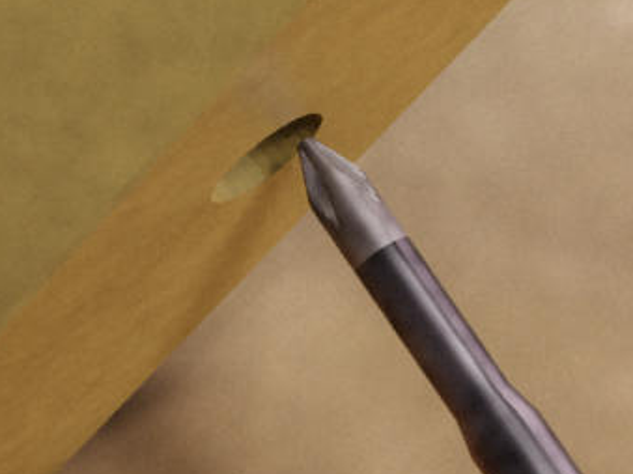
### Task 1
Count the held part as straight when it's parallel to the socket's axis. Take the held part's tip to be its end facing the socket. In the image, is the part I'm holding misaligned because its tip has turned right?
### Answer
Yes
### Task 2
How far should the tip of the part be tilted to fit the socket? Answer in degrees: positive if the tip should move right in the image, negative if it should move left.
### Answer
-4°
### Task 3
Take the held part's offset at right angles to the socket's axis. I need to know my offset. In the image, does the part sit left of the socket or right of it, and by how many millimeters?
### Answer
Right of it, 3.0 mm
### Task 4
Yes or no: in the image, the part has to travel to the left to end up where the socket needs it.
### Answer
Yes
